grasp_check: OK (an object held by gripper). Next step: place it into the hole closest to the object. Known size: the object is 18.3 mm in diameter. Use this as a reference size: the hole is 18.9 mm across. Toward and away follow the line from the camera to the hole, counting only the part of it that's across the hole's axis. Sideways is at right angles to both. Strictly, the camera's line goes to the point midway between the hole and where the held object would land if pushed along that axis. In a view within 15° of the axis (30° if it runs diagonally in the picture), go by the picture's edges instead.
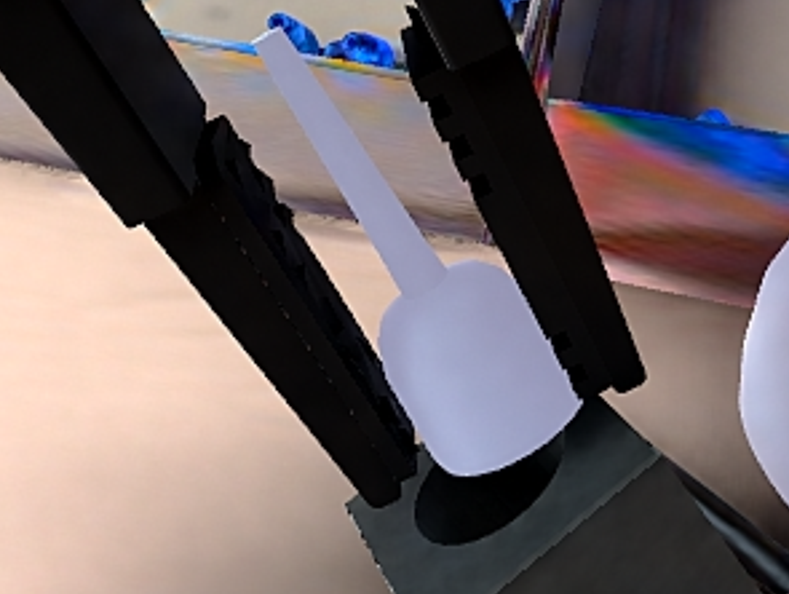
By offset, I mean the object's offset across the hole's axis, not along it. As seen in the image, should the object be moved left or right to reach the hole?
Left
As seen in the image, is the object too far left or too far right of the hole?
Too far right
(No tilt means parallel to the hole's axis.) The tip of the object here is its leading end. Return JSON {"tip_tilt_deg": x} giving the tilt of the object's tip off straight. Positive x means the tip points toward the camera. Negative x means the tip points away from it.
{"tip_tilt_deg": 7}
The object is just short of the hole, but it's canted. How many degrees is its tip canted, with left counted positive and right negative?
+6°
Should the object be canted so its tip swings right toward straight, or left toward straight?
Right
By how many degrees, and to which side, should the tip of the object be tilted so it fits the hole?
6° to the right
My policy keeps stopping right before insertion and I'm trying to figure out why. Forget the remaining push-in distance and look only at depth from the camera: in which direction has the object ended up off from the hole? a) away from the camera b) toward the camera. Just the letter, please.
a
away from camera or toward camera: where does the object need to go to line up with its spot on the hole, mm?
toward camera, 1.1 mm
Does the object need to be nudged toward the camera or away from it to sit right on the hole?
Toward it
